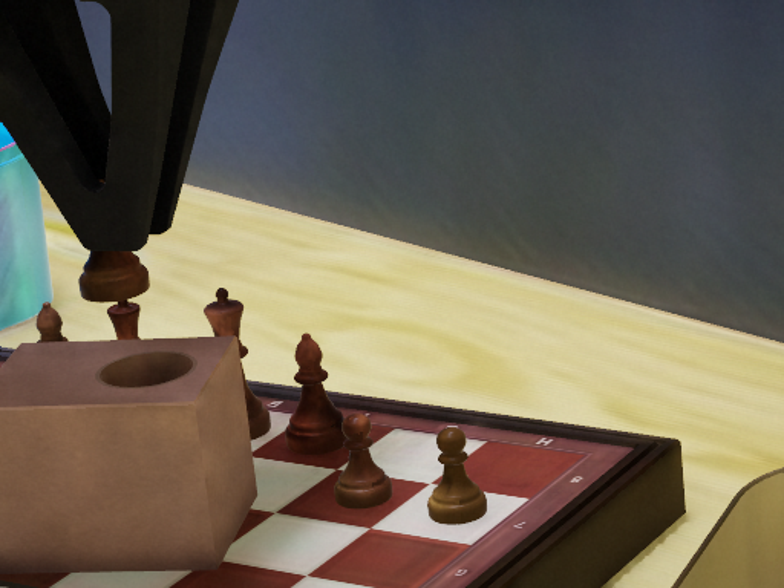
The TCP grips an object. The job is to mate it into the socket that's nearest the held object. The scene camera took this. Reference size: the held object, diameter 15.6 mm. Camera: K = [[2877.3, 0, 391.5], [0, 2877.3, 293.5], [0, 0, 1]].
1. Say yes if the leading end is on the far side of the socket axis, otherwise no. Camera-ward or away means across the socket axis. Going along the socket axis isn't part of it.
yes

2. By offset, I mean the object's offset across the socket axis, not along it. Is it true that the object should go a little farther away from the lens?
No

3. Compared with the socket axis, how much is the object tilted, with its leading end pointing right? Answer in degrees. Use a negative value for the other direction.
+0.3
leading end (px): [115, 291]
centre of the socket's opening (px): [146, 369]
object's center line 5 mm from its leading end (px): [112, 270]
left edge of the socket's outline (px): [99, 376]
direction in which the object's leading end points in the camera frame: [0.11, 0.94, 0.31]
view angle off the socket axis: 69.8 degrees

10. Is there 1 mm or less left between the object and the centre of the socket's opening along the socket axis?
no
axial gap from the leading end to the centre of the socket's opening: 1.54 cm
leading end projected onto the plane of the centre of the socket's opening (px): [124, 356]
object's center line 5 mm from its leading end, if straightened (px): [112, 270]
